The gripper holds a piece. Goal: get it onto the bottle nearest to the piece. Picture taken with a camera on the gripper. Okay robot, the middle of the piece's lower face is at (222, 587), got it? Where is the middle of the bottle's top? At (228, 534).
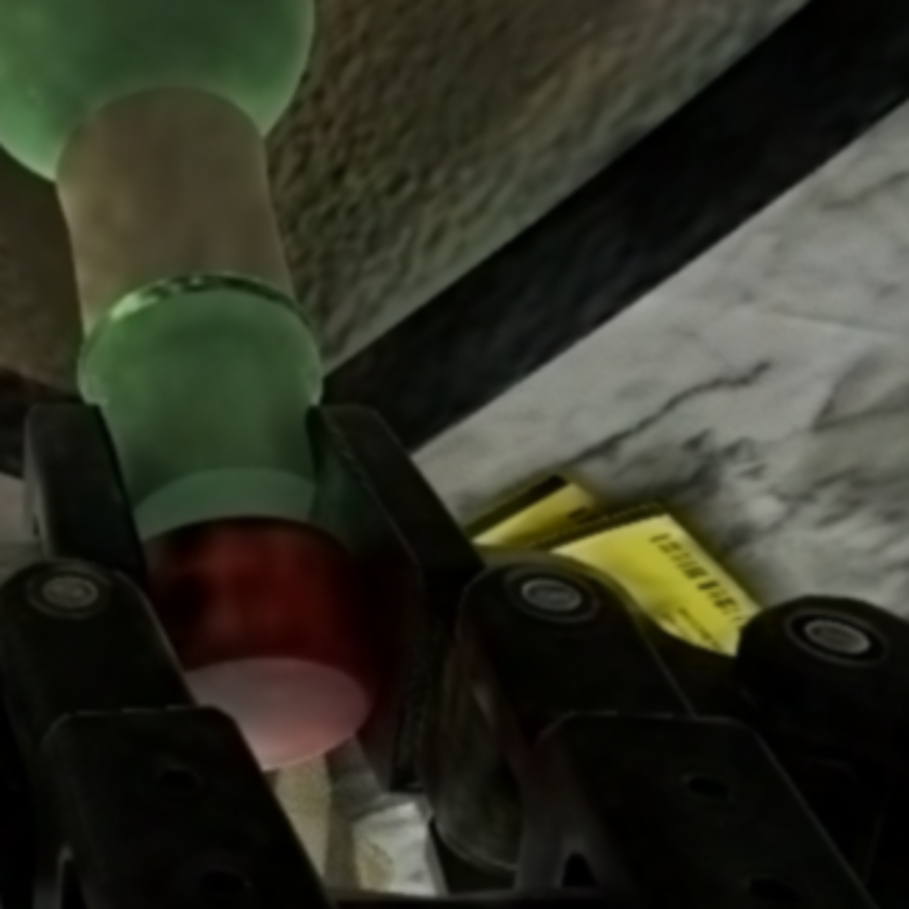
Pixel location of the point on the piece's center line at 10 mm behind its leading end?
(240, 683)
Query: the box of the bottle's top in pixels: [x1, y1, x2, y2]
[121, 464, 337, 596]
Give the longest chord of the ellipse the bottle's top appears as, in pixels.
218
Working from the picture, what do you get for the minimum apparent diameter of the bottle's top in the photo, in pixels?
129
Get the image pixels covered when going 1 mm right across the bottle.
10.1
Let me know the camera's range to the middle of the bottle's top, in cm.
17.3 cm
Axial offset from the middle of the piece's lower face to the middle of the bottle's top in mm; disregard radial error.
12 mm
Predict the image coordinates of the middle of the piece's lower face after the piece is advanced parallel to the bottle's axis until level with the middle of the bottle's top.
(204, 482)
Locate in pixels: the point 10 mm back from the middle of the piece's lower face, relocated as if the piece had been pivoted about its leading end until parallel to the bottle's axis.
(238, 680)
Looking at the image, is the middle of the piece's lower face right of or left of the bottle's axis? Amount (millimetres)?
1 mm left
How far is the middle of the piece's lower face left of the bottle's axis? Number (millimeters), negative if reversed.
1
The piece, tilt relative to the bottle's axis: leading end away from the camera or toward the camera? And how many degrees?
3.2° toward
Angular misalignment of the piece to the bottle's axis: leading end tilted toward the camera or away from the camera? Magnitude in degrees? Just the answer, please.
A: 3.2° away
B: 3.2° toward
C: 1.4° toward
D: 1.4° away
B
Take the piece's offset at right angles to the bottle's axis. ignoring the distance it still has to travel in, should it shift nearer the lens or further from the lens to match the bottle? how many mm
further from the lens, 9 mm
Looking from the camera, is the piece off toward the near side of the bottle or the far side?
Near side
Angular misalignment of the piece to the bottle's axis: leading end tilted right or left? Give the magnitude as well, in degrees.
0.3° left
